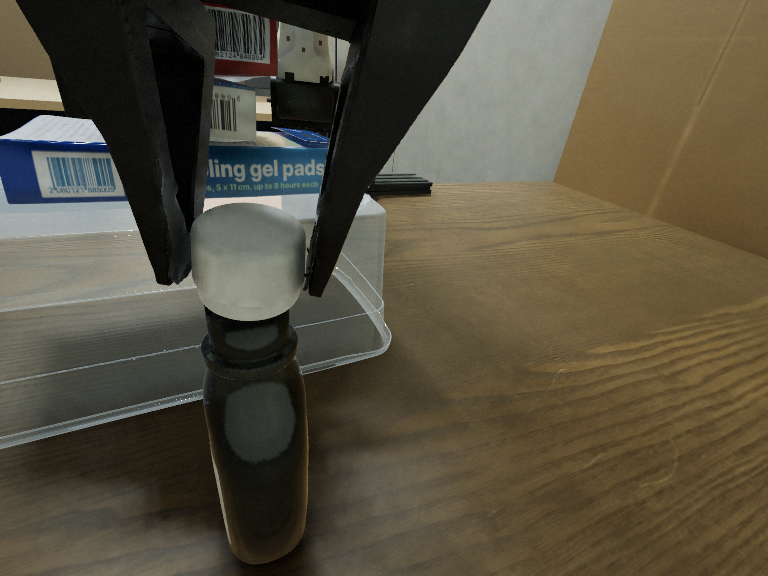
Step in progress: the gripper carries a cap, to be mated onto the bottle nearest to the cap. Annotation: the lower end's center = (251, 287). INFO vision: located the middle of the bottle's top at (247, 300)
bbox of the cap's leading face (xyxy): [197, 259, 299, 321]
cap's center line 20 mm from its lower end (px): (250, 230)
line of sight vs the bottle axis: 58 deg
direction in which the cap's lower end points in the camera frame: [-0.21, 0.77, 0.61]
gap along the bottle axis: 3.5 mm
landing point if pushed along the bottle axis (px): (251, 297)
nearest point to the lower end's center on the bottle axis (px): (247, 290)

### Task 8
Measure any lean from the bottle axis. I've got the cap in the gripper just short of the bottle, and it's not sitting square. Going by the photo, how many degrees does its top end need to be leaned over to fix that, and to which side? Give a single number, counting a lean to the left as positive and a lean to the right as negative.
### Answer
3°

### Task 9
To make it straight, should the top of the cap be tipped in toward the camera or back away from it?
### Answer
It should be tipped 10 degrees back away from the camera.

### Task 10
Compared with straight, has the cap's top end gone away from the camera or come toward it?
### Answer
Toward

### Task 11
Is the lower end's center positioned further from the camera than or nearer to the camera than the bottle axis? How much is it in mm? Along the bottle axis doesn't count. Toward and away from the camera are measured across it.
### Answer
further, 1.2 mm
